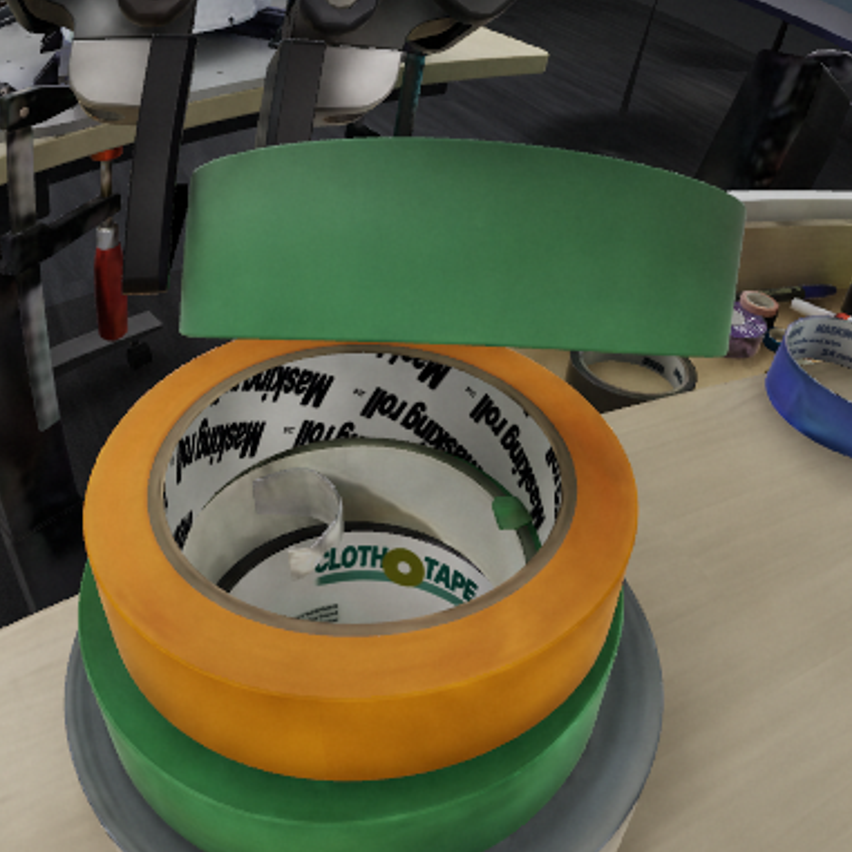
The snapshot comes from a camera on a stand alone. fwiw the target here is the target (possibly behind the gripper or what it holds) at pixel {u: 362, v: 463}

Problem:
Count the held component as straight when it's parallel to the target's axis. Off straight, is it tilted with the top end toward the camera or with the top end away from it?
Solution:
Top away

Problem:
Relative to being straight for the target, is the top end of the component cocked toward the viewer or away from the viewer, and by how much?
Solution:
Away from the viewer, 29°
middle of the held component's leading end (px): (454, 332)
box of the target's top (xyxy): [82, 317, 637, 700]
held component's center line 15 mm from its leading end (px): (462, 244)
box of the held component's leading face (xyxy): [180, 323, 725, 358]
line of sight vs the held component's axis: 88 degrees
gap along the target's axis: 28.3 mm
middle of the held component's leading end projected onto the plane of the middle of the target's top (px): (438, 461)
